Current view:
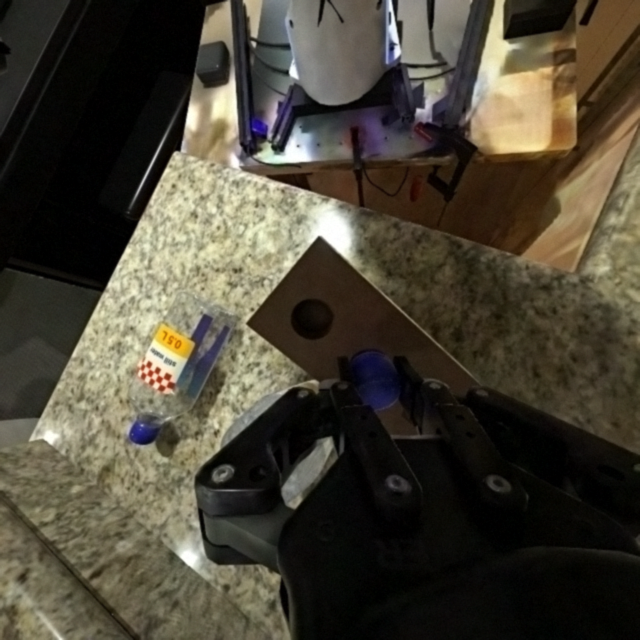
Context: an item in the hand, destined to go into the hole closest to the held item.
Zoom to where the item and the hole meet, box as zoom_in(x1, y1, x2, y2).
zoom_in(310, 290, 450, 430)
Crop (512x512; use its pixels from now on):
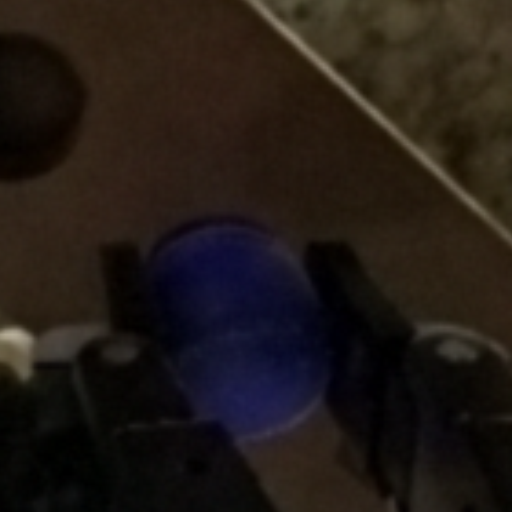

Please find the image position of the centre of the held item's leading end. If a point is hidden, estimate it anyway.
[218, 289]

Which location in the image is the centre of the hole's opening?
[216, 284]

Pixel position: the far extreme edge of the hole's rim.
[233, 348]

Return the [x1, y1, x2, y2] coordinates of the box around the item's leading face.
[136, 222, 300, 351]

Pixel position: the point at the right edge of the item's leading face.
[299, 270]

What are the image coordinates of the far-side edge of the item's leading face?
[234, 349]

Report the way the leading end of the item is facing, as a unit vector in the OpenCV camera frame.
[0.00, -0.46, 0.89]

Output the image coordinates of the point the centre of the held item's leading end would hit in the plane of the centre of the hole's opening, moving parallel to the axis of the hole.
[198, 217]

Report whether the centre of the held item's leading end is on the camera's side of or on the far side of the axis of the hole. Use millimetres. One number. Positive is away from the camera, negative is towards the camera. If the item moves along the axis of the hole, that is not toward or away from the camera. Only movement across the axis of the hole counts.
-16.2

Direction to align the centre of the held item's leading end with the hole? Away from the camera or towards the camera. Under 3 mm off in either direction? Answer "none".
Away

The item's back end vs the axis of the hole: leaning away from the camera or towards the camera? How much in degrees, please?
Away, 10°
